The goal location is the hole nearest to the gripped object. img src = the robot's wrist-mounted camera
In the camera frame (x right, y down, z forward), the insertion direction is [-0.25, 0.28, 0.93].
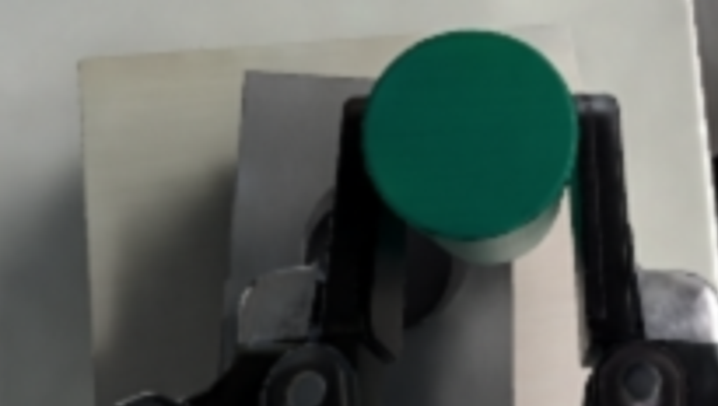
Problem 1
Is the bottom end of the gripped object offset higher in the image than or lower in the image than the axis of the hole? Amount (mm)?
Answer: higher, 11 mm
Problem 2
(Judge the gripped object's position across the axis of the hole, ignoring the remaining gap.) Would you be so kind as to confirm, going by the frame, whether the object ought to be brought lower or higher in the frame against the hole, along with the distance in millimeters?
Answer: Lower, 11 mm
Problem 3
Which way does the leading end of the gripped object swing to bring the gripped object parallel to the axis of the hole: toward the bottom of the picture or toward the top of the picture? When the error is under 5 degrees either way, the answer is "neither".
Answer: neither
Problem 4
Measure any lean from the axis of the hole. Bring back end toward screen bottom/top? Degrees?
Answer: Toward screen top, 3.7°
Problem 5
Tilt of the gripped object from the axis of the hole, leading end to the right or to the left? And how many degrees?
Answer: right, 13.4 degrees
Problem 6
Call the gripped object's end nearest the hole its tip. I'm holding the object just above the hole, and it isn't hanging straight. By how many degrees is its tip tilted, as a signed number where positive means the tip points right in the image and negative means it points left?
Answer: 13.4°
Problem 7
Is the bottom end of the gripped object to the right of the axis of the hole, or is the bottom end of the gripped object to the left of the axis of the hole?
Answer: right
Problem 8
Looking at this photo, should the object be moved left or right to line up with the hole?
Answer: It should be moved left.
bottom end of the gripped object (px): (490, 192)
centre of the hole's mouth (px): (388, 246)
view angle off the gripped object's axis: 8.2 degrees
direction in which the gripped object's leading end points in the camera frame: [-0.02, 0.23, 0.97]
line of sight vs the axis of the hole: 8.6 degrees
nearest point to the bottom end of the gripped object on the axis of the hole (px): (390, 243)
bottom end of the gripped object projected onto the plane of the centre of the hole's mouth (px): (485, 197)
